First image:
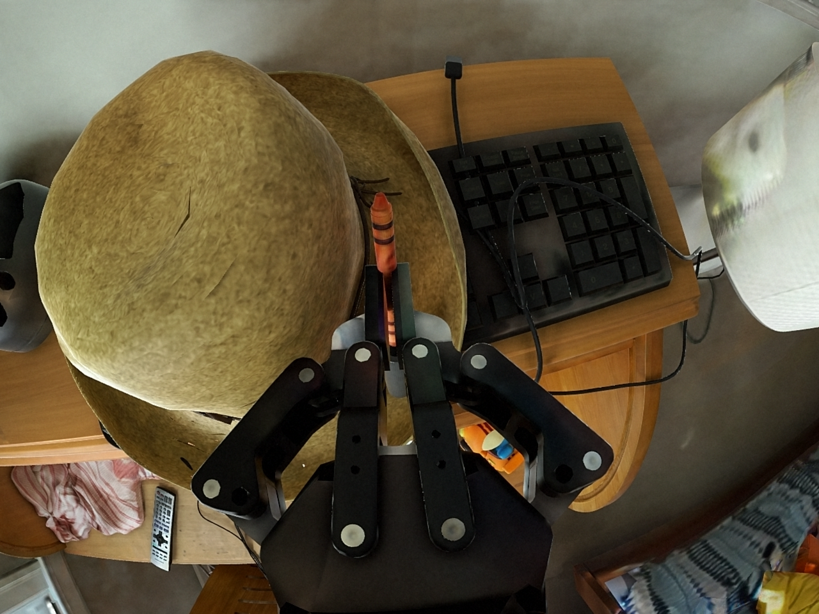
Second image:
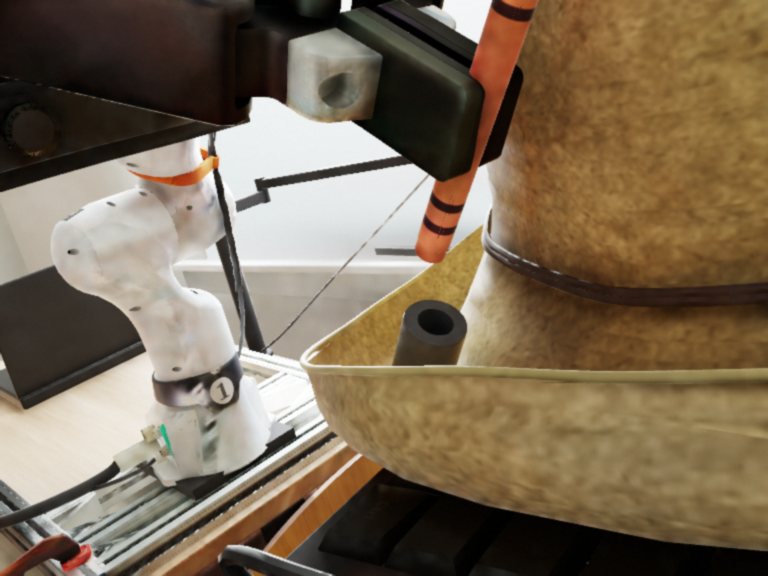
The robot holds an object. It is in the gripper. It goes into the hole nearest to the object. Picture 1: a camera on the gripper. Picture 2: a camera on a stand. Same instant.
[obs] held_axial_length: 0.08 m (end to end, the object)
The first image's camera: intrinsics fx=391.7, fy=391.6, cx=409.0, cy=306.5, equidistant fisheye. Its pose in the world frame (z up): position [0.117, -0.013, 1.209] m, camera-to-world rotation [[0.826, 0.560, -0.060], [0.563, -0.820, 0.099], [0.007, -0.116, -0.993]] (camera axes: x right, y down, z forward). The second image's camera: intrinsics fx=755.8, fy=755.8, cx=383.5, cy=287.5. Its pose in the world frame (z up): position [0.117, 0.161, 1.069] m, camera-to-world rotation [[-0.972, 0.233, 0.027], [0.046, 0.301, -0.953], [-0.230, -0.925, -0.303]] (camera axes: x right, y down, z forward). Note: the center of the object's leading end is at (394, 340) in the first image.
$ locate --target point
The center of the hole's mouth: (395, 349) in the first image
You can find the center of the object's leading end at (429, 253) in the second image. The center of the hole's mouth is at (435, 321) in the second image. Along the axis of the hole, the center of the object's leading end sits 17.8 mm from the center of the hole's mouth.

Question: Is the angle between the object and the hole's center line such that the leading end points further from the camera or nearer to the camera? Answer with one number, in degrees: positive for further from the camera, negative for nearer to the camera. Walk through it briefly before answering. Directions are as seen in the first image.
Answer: If it were straight, the object would be seen about 34° from end-on
It's seen about 39° from end-on
Its tail end leans 39 - 34 = 5° further from the camera, so its leading end points nearer to the camera
Final answer: -5
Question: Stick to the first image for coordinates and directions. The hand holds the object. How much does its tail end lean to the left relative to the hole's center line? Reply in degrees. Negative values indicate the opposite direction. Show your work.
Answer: Leading end at (394, 340)
50 mm back along its center line: (386, 260)
If it were straight, that would be at (387, 267)
The difference has a component of 0.0 px to the right
At about 2.59 px/mm, that's 0.0 / 2.59 = 0.0 mm
Its tail end leans asin(0.0 / 50) = 0° that way
Final answer: 0
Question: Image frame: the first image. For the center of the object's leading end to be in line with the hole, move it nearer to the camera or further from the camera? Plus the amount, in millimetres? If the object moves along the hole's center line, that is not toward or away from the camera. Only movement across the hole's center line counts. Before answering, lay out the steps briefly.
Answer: The first image: leading end at (394, 340), hole at (395, 349)
The second image: leading end at (429, 253), hole at (435, 321)
Let g be the gap along the axis, d the offset away from the first image's camera, and s the offset to the right in the first image
s ≈ 0.1 mm
In the first image it looks 4.1 mm out along the axis: 0.54 g + 0.84 d = 4.1
In the second image it looks 15.2 mm out along the axis: 0.73 g - 0.36 d - 0.58 s = 15.2
Solving: g = 17.7 mm, d = -6.5 mm
Final answer: 6.5 mm further
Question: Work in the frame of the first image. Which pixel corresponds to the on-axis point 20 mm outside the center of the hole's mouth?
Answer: (393, 327)
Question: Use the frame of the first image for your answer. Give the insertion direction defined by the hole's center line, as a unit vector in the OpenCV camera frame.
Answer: [0.03, 0.63, 0.78]
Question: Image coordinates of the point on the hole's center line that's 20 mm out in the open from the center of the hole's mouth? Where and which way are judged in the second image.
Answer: (452, 260)
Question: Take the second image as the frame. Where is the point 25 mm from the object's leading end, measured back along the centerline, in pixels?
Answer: (458, 168)
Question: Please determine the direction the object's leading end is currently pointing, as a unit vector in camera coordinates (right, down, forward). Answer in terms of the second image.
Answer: [-0.20, 0.69, 0.70]
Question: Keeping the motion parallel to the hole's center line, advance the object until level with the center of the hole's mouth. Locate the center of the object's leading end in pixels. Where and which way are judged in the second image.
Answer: (416, 307)
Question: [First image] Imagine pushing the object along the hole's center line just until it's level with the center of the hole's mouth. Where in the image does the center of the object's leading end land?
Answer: (397, 359)
